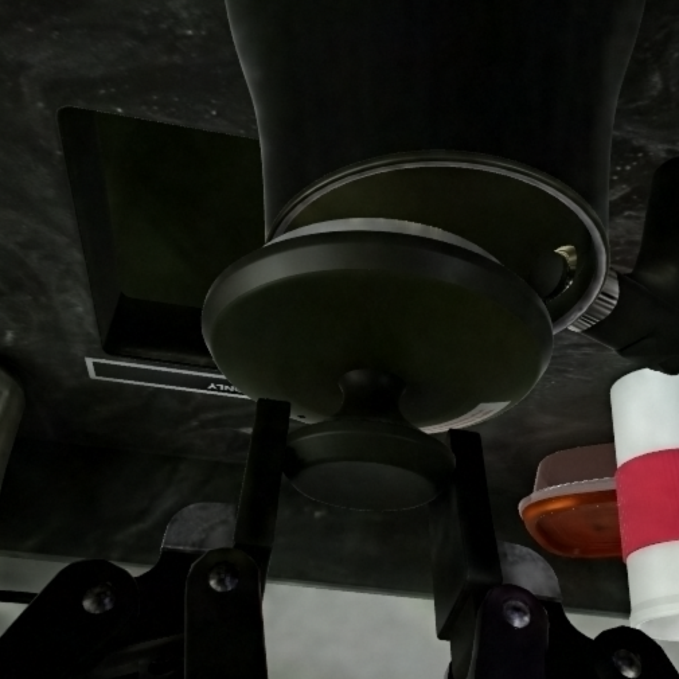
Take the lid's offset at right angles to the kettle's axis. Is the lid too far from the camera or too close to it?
Too far from the camera, by 7.6 mm.

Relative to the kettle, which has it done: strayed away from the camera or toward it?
away

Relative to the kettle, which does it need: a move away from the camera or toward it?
toward

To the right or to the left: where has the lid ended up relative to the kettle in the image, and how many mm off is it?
To the left, 13.2 mm
